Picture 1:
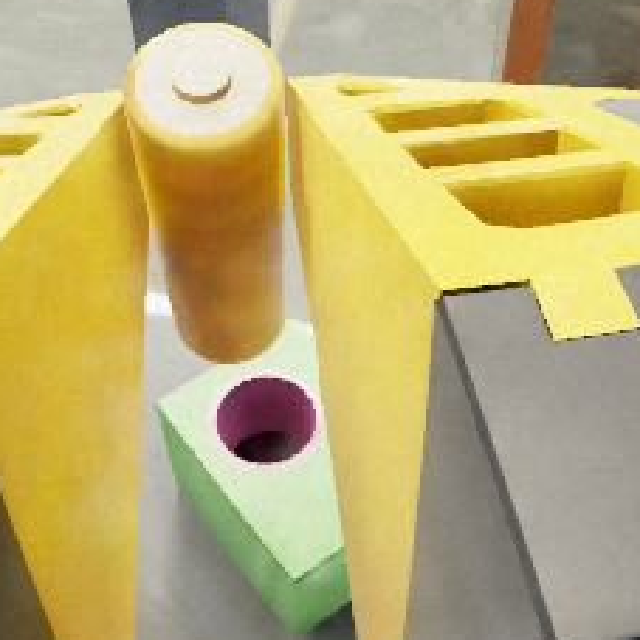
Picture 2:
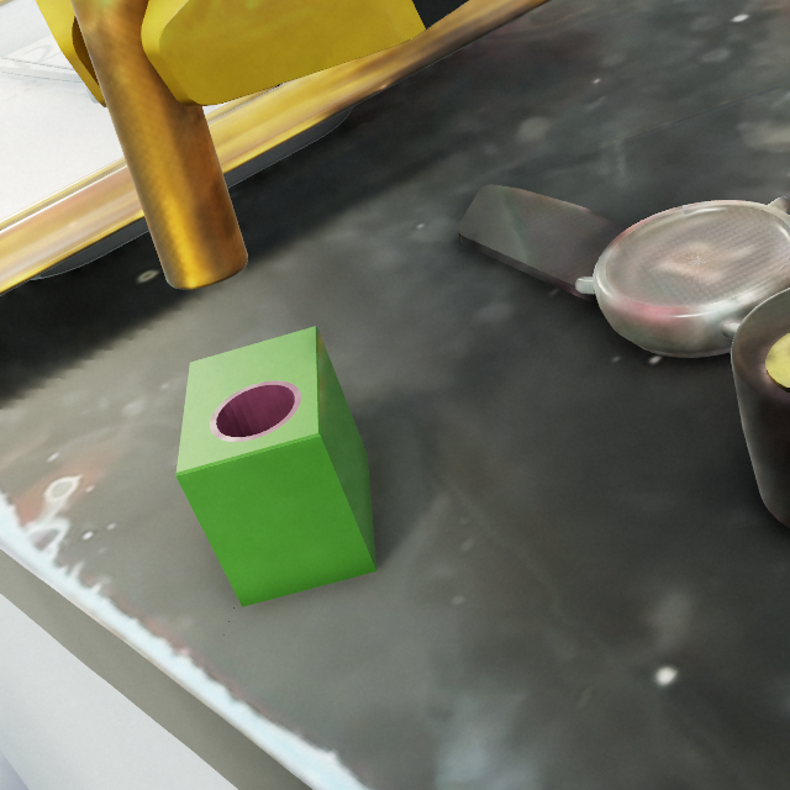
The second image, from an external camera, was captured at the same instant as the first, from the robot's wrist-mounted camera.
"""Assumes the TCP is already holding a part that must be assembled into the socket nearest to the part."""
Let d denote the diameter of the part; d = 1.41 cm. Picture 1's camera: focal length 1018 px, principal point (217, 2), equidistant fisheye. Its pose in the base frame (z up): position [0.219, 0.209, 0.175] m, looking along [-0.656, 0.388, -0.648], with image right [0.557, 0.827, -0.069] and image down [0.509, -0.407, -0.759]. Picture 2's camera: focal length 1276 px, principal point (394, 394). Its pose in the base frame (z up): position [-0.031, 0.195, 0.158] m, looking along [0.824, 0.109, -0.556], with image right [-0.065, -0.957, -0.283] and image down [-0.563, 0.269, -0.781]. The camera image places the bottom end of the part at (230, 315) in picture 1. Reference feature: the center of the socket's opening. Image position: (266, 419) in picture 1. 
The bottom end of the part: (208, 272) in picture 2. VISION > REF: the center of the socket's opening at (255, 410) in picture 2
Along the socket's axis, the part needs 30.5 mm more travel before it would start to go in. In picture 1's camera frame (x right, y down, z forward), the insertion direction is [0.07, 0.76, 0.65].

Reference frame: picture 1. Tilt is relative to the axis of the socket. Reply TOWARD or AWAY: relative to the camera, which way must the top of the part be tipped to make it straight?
AWAY
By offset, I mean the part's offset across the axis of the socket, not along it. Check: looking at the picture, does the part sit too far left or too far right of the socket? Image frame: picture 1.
Too far left
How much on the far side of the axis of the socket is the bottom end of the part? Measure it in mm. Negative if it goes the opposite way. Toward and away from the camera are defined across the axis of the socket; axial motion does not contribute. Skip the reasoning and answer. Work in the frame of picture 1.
0.3
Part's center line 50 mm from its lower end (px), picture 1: (200, 73)
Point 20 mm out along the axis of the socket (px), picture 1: (261, 355)
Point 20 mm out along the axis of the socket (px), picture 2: (215, 321)
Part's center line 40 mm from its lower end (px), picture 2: (132, 36)
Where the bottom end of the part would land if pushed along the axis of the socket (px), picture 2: (270, 412)
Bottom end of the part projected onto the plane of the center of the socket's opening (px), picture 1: (242, 419)
